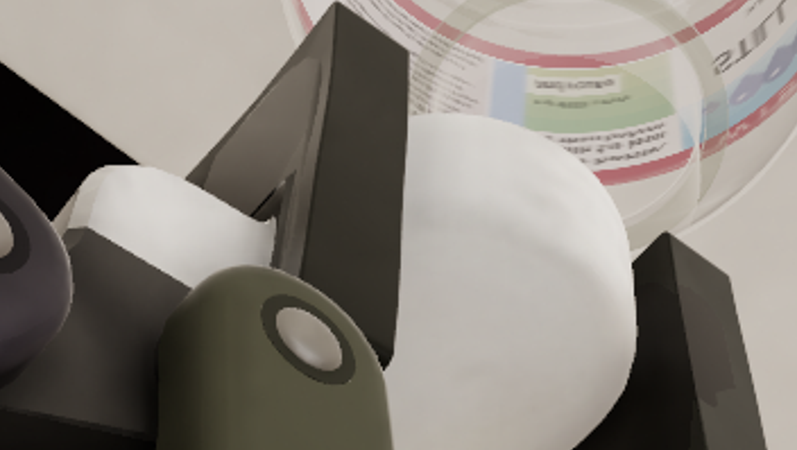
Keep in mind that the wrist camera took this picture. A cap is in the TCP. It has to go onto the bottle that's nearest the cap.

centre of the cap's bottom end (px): (445, 270)

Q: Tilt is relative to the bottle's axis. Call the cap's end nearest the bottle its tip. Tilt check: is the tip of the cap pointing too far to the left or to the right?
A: left

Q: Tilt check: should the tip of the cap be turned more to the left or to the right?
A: right
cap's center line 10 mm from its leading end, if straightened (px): (433, 342)
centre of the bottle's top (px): (561, 181)
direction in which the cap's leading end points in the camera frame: [0.01, -0.56, 0.83]
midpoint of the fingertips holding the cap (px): (453, 239)
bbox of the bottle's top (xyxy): [425, 57, 699, 297]
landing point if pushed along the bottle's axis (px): (456, 206)
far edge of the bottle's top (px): (545, 298)

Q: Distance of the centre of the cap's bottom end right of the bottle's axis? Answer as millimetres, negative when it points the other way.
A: -8.2
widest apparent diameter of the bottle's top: 275 px
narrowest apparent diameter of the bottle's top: 239 px

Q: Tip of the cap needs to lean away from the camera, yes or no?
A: Yes

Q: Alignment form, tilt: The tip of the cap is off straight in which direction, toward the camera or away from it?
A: The tip is off straight by 2° toward the camera.
